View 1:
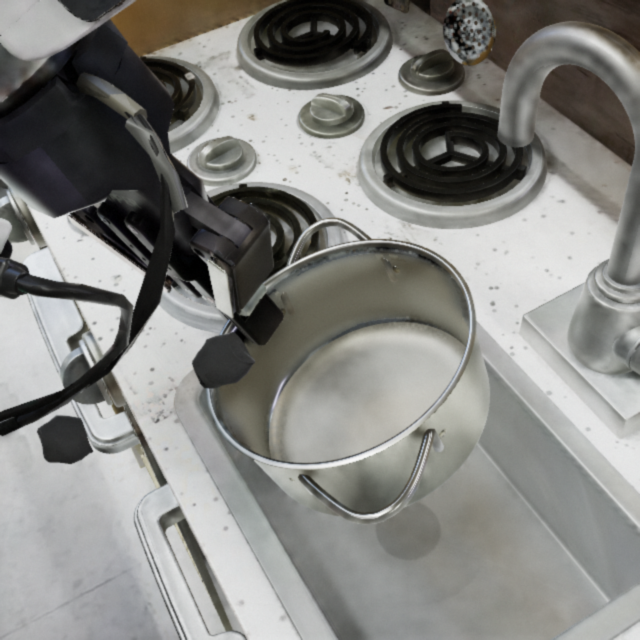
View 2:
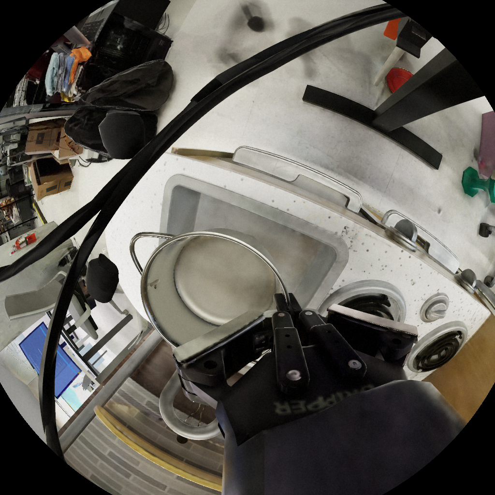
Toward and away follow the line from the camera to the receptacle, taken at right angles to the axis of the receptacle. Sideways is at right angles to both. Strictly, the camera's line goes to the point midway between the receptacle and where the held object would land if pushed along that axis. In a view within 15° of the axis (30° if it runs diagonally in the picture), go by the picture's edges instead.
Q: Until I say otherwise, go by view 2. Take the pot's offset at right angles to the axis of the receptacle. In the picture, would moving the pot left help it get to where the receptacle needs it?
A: Yes

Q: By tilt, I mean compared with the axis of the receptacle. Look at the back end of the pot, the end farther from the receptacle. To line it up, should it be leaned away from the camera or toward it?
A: Away

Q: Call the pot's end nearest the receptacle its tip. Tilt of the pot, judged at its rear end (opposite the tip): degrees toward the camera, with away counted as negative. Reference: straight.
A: 16°

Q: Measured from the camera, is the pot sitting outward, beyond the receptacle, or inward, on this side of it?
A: Inward

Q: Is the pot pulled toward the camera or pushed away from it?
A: pulled

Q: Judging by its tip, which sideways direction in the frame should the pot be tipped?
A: Right
